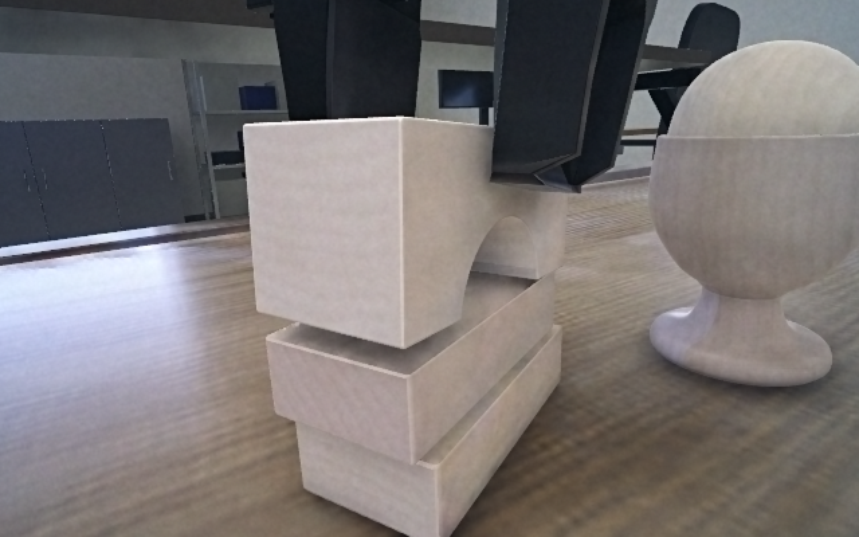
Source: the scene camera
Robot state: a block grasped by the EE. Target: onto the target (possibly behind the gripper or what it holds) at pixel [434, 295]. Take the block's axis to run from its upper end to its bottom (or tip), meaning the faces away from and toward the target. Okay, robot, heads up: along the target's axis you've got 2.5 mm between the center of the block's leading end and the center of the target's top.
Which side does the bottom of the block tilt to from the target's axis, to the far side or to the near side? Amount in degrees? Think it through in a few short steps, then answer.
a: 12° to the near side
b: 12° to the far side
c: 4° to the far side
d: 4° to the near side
If it were straight, the block would be seen about 72° from end-on
It's seen about 76° from end-on
Its upper end leans 76 - 72 = 4° to the far side, so its bottom points to the near side
Final answer: d
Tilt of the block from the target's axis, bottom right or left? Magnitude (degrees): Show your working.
Bottom at (436, 286)
20 mm back along its center line: (437, 180)
If it were straight, that would be at (433, 181)
The difference has a component of 4.0 px right
At about 5.46 px/mm, that's 4.0 / 5.46 = 0.7 mm
Its upper end leans asin(0.7 / 20) = 2° that way, so its bottom points left
Final answer: Left, 2°
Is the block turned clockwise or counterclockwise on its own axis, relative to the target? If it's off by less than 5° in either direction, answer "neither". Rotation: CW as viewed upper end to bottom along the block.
neither
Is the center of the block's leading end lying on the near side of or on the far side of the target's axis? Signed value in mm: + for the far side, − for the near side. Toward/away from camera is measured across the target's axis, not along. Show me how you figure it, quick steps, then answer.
Bottom at (436, 286), target at (434, 295)
Gap along the axis ≈ 2.5 mm
Pushed straight on, it lands at (437, 298)
Its miss has a component of 2.5 px to the near side
Scale that way ≈ 1.65 px/mm
Offset = 2.5 / 1.65 = 1.5 mm
Final answer: -1.5
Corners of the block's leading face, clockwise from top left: (255, 313), (453, 253), (564, 266), (404, 351)
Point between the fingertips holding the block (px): (438, 194)
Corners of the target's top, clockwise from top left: (260, 335), (446, 254), (558, 267), (409, 376)
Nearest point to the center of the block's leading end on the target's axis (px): (433, 283)
